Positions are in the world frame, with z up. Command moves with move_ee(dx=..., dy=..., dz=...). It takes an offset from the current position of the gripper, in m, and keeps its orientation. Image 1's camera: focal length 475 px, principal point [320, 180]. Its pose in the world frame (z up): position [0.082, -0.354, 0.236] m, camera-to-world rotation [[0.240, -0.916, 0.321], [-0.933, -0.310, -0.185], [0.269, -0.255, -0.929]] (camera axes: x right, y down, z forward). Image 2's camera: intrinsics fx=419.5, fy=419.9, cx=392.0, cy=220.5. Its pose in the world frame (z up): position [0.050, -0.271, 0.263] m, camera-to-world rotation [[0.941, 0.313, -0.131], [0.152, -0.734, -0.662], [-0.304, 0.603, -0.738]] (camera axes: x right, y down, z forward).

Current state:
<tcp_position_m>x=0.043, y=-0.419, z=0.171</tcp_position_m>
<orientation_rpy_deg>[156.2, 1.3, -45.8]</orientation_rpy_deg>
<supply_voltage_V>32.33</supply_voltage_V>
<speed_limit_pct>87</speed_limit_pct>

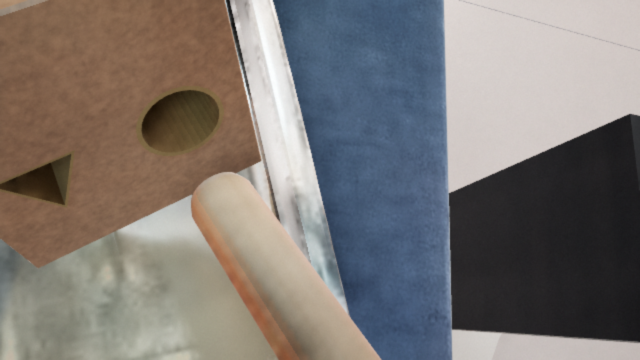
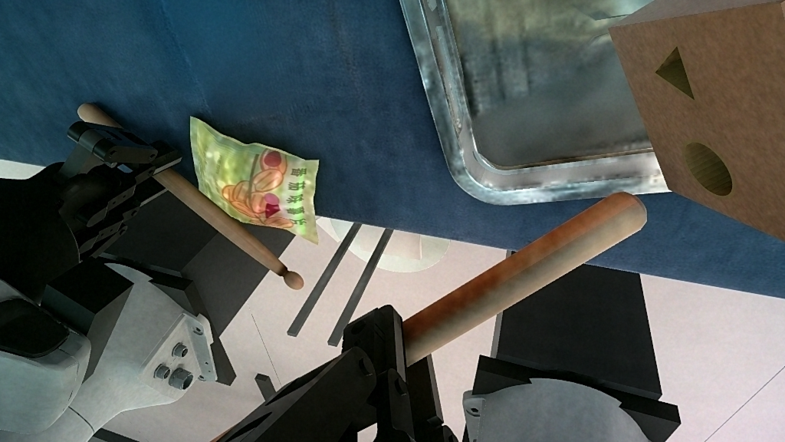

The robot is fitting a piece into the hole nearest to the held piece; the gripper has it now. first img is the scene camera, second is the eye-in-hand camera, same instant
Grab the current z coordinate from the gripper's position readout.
0.171 m
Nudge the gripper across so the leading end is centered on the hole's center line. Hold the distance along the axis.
move_ee(dx=0.000, dy=-0.002, dz=-0.001)
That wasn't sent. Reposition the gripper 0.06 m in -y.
move_ee(dx=0.000, dy=-0.060, dz=0.000)
